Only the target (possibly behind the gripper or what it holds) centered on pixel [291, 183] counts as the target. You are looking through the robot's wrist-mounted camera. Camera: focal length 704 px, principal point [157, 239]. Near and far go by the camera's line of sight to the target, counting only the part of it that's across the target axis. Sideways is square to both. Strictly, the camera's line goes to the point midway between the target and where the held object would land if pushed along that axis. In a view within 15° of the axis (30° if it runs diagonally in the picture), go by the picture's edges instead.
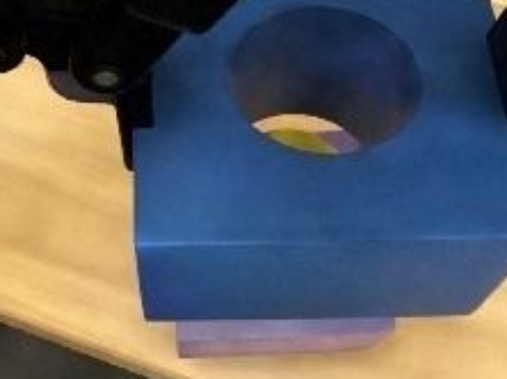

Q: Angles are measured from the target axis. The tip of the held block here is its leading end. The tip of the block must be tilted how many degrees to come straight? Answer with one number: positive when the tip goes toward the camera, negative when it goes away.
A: -8°
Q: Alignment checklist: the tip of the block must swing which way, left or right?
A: left
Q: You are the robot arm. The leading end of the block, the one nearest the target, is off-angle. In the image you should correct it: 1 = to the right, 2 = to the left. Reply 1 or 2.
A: 2
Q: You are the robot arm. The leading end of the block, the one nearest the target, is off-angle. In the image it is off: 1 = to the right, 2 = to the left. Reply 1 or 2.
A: 1
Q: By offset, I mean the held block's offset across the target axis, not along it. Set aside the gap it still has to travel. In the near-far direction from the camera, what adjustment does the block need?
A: Move it farther from the camera.
